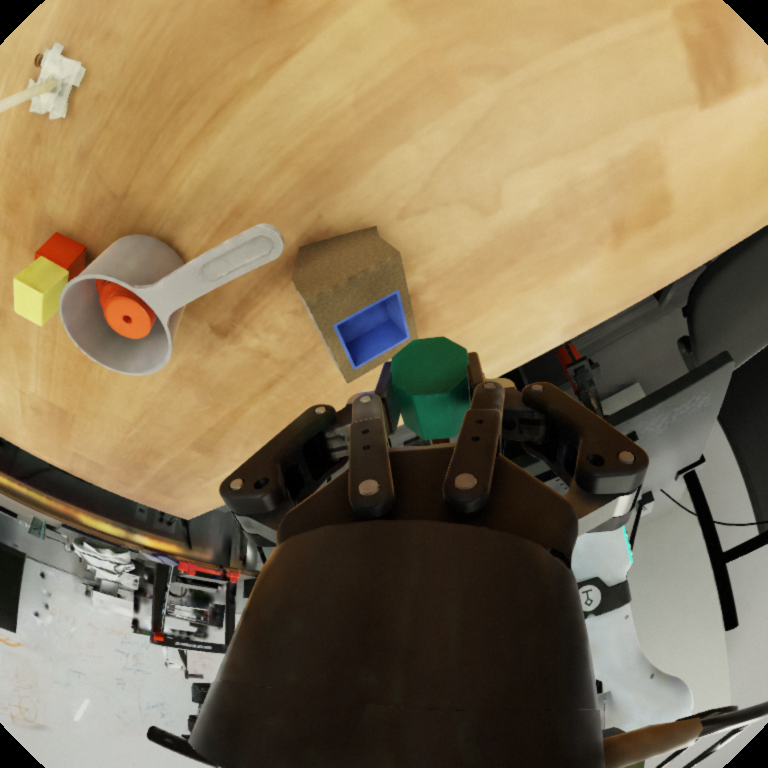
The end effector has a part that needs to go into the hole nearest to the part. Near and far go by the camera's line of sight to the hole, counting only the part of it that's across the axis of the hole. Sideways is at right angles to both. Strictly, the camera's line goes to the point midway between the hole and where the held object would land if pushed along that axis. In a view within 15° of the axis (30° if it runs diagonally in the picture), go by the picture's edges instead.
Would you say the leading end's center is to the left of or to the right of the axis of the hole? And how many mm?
0.6 mm right

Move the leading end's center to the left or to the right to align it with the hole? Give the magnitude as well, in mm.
0.6 mm left

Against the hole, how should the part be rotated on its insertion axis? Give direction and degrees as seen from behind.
Anticlockwise 3°

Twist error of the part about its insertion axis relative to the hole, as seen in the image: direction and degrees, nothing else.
clockwise 3°

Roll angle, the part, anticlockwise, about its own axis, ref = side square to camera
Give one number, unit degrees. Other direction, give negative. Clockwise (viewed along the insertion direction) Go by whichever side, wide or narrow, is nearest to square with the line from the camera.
-27

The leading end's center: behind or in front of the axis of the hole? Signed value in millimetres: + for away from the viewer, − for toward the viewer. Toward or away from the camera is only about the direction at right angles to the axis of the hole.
+1.1

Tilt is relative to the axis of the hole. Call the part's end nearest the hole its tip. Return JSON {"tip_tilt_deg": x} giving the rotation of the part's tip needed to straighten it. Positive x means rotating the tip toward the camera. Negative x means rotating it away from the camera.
{"tip_tilt_deg": 2}

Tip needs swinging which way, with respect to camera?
Toward the camera.

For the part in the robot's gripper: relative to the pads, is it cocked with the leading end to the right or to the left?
left

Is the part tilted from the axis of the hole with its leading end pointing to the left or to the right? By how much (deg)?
15° left
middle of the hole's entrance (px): (374, 332)
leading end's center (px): (408, 372)
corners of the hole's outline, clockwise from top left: (336, 326), (396, 293), (407, 337), (355, 367)
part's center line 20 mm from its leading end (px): (435, 390)
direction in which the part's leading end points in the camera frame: [-0.64, -0.47, 0.61]
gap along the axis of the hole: 37.8 mm
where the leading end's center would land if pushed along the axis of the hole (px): (376, 332)
